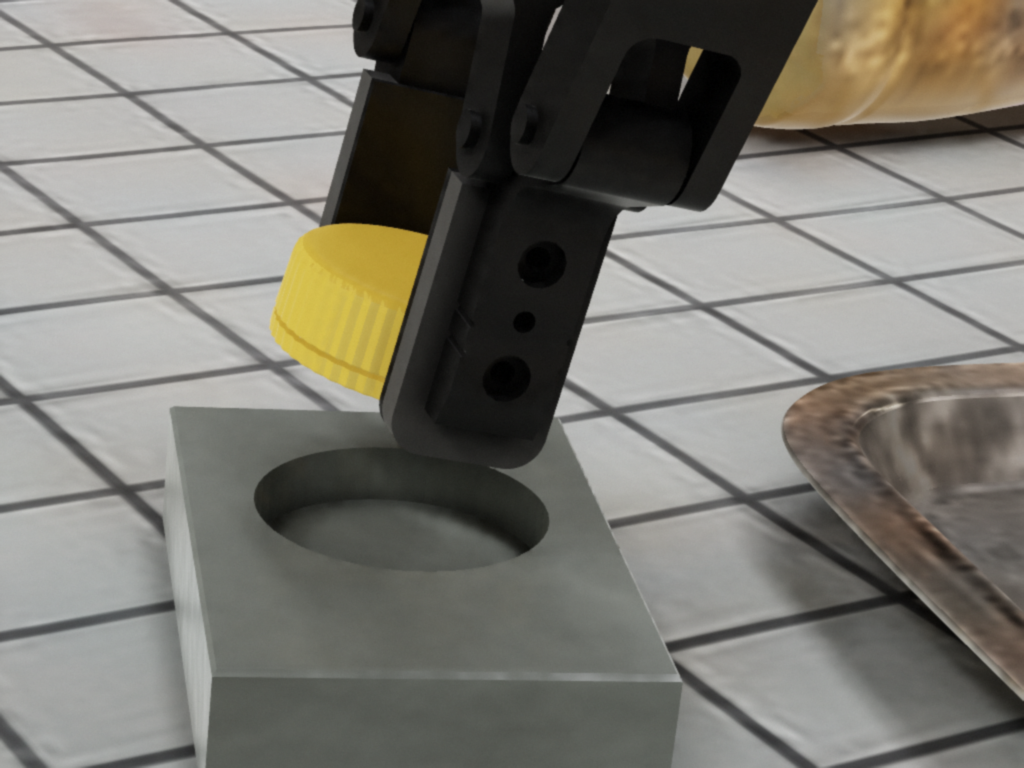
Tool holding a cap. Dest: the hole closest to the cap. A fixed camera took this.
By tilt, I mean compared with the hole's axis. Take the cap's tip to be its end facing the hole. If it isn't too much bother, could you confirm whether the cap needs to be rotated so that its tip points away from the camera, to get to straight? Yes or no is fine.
Yes
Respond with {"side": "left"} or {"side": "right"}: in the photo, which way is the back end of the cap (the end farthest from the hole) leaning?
{"side": "right"}
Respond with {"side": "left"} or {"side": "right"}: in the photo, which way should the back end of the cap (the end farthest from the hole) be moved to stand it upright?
{"side": "left"}
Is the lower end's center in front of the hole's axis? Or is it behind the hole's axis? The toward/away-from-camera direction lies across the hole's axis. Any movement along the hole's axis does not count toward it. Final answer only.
behind
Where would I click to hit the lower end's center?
(406, 362)
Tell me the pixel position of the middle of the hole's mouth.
(402, 506)
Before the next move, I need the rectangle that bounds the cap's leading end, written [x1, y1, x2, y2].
[269, 306, 542, 421]
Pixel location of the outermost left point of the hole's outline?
(254, 492)
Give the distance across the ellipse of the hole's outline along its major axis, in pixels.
296 px
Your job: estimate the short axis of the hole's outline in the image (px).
121 px
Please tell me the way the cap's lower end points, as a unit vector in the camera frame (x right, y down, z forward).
[-0.28, 0.91, 0.30]
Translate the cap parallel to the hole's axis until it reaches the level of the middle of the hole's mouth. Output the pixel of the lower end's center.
(394, 486)
